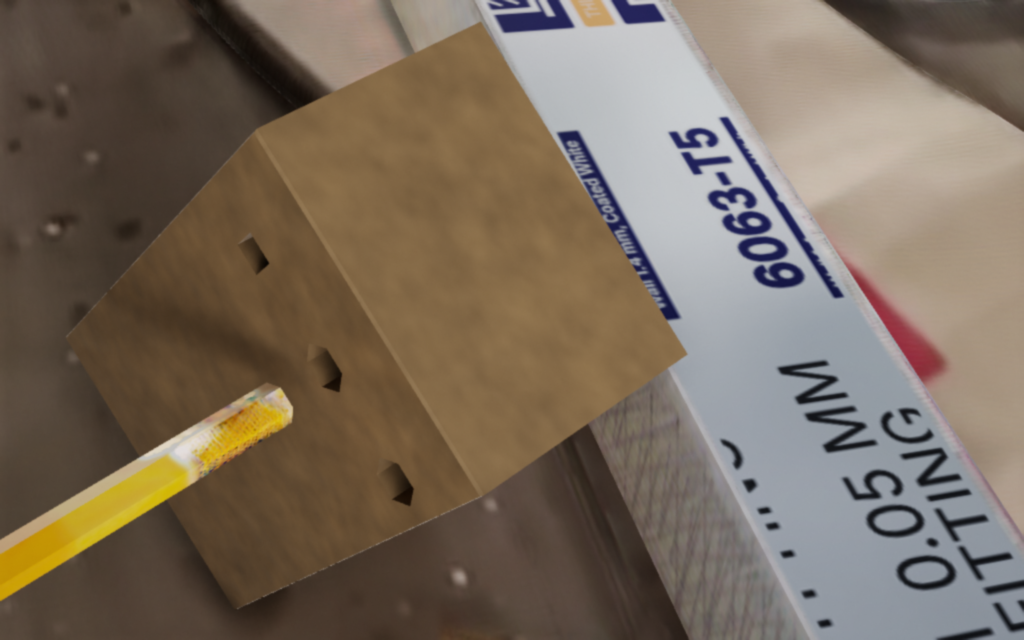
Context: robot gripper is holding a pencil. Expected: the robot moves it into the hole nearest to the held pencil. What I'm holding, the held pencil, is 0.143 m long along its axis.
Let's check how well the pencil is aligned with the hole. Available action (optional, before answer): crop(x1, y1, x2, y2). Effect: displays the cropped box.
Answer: crop(160, 250, 400, 490)
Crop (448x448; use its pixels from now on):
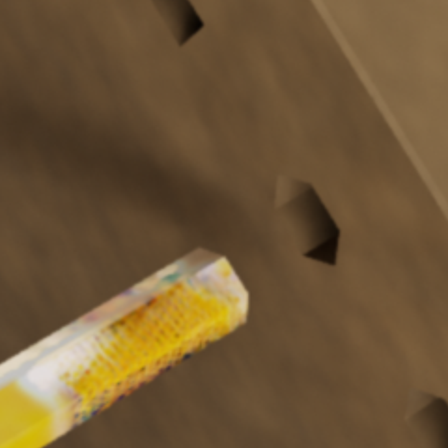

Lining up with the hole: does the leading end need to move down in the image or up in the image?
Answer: up

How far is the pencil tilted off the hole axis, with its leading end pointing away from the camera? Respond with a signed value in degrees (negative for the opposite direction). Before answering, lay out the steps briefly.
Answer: If it were straight, the pencil would be seen about 64° from end-on
It's seen about 64° from end-on
Its tail end leans 64 - 64 = 0°
So: 0

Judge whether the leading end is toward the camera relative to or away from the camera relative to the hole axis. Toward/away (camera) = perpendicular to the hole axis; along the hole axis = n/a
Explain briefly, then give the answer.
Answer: Leading end at (222, 284), hole at (306, 220)
Gap along the axis ≈ 8.7 mm
Pushed straight in, it lands at (295, 241)
Its miss has a component of 21.0 px away from the camera
Scale that way ≈ 5.02 px/mm
Offset = 21.0 / 5.02 = 4.2 mm
So: away

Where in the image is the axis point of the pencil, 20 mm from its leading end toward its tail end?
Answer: (47, 389)

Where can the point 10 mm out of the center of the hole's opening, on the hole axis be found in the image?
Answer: (222, 269)

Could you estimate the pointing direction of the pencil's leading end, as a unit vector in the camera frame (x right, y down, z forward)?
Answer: [0.71, -0.44, 0.55]
